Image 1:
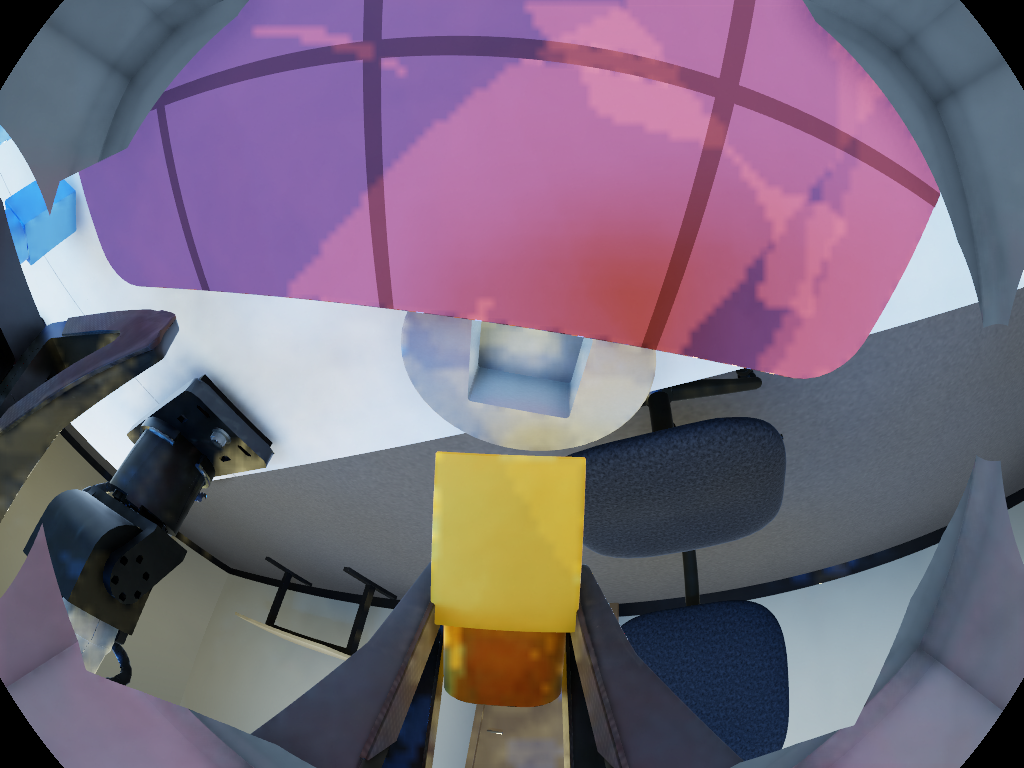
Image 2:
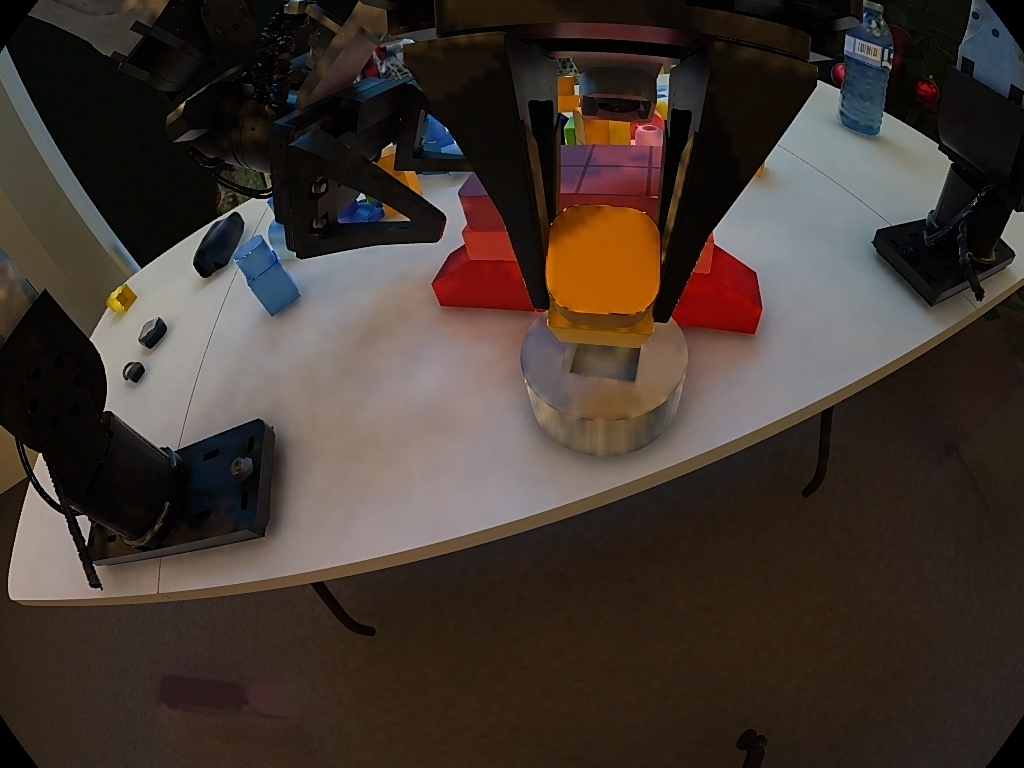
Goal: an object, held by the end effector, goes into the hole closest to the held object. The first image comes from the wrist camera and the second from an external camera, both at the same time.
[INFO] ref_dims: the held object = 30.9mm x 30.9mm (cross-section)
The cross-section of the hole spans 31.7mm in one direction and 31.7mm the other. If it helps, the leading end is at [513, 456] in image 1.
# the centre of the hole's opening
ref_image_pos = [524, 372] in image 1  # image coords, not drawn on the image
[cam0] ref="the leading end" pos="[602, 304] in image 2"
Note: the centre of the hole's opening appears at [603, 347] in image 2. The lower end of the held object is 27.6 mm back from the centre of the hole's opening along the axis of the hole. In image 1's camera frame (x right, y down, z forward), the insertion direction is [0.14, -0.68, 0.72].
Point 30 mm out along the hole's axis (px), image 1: [509, 459]
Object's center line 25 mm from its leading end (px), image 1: [508, 559]
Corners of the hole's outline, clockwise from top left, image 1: [472, 316], [593, 338], [568, 418], [467, 400]
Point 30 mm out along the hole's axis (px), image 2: [601, 295]
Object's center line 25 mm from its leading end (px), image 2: [603, 288]
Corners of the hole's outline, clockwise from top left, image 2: [575, 317], [644, 325], [635, 382], [559, 371]
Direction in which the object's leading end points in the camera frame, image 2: [0.20, 0.01, 0.98]
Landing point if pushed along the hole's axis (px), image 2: [604, 351]
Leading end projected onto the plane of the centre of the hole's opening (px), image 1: [526, 378]

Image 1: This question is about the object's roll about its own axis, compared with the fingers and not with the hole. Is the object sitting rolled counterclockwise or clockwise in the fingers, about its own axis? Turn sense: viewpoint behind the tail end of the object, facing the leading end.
Counterclockwise

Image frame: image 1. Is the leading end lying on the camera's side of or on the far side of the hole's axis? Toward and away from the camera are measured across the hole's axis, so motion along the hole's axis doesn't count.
Far side

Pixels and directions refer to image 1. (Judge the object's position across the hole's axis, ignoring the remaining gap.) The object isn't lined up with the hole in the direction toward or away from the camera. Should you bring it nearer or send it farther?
Nearer

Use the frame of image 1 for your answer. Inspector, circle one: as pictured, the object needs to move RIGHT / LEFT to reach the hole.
Left

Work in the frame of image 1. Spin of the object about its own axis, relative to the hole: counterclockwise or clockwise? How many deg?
6° counterclockwise

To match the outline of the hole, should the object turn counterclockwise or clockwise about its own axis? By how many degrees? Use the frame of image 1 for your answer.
6° clockwise

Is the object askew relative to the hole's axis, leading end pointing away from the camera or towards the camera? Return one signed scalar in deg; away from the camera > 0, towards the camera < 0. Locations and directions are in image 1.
-34

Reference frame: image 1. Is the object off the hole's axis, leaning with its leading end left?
Yes
